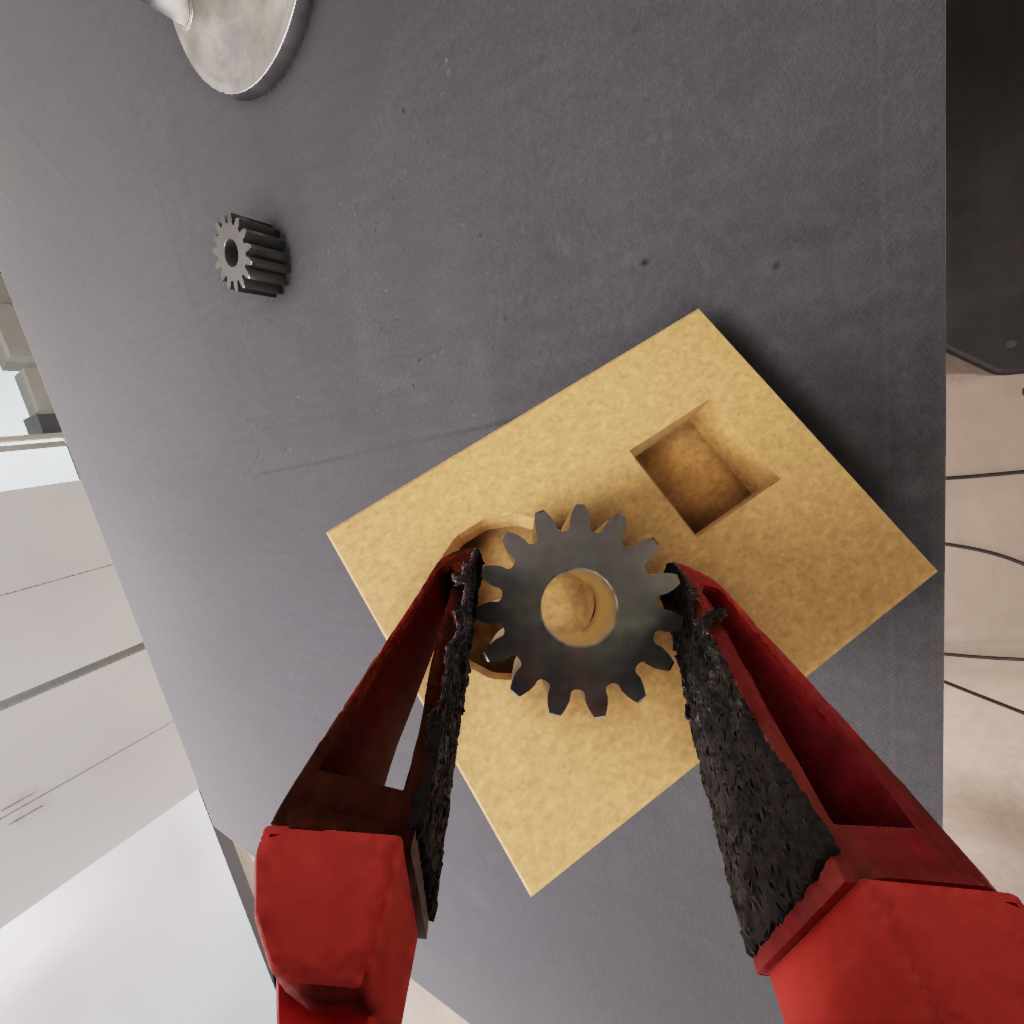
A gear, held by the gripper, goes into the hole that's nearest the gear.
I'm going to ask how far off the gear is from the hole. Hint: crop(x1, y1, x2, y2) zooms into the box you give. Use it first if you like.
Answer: crop(360, 350, 870, 860)
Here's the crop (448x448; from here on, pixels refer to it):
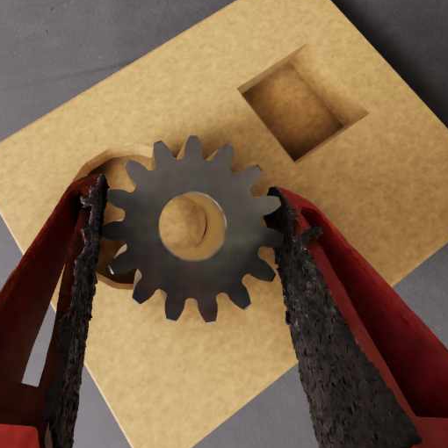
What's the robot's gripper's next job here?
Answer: Swing the gear's back end 4 degrees toward the top of the picture, pivoting on its leading end. Shift the gear 13.9 mm to the left and 3.0 mm toward the top of the picture. Then slide it straight in.
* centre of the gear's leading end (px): (181, 222)
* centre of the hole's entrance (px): (134, 213)
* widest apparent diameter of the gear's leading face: 147 px
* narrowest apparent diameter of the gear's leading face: 141 px
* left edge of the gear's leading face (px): (109, 222)
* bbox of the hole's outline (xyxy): [62, 144, 205, 289]
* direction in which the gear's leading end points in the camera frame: [0.02, 0.19, 0.98]
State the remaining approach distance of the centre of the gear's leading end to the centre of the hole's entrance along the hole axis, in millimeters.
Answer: Hard to tell from nearly end-on: probably 0 to 8 mm. A look from the side would settle it.
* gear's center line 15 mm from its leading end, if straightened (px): (188, 220)
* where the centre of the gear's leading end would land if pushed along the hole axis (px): (178, 223)
